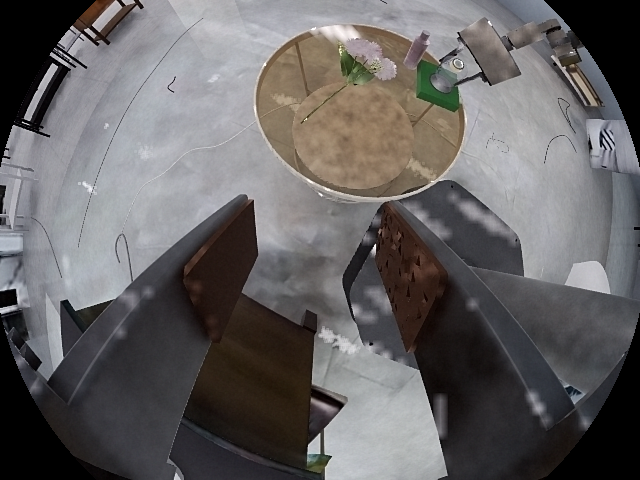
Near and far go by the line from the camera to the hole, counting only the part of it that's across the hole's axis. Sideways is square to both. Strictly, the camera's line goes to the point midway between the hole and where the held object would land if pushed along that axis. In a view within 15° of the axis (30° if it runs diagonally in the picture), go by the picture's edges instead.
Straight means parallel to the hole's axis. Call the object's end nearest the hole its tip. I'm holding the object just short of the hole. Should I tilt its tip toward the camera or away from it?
Toward the camera.

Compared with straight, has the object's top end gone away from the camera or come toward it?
Toward

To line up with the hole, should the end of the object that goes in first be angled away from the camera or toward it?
toward
